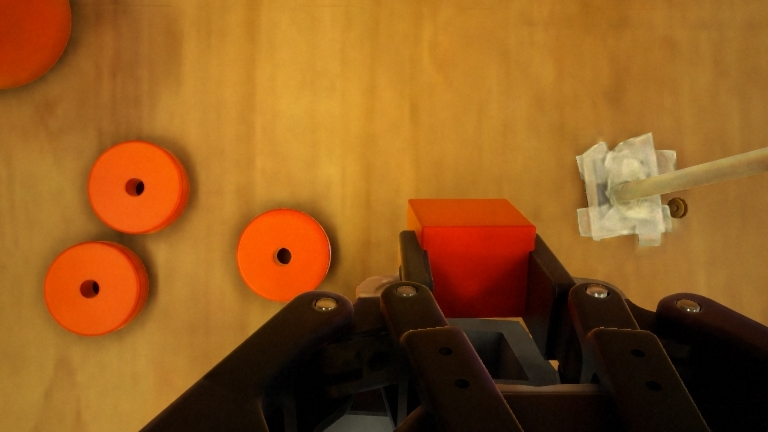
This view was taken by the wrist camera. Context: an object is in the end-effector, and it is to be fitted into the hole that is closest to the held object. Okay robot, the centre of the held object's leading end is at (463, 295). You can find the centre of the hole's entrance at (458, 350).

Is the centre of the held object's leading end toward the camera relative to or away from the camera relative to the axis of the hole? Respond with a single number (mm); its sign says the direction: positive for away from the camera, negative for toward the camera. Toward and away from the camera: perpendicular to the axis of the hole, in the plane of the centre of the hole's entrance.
7

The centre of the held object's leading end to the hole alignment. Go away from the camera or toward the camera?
toward

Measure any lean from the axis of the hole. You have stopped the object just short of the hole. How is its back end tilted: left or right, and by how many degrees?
Left, 3°

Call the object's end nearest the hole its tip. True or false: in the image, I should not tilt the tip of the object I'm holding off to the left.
False

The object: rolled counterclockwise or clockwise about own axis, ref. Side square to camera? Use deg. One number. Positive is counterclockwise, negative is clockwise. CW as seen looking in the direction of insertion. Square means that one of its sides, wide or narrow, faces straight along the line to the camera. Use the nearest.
13

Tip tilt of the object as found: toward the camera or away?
As found, the tip is tilted 6° away from the camera.

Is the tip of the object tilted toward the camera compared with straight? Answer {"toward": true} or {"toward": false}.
{"toward": false}

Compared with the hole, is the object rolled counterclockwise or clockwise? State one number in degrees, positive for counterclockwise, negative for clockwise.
2

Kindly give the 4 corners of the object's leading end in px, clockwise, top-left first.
(405, 276), (501, 275), (531, 318), (416, 320)

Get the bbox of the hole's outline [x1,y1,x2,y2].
[397, 325, 532, 381]

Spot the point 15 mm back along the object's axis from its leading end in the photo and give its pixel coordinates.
(465, 251)

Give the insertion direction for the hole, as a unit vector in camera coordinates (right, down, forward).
[-0.08, 0.98, 0.17]

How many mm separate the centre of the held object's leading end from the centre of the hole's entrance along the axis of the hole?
15 mm

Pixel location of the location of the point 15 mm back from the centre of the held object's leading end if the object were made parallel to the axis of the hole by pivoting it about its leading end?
(467, 250)

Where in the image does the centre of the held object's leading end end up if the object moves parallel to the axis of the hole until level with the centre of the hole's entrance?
(458, 341)

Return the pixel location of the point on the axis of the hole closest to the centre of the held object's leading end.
(463, 303)
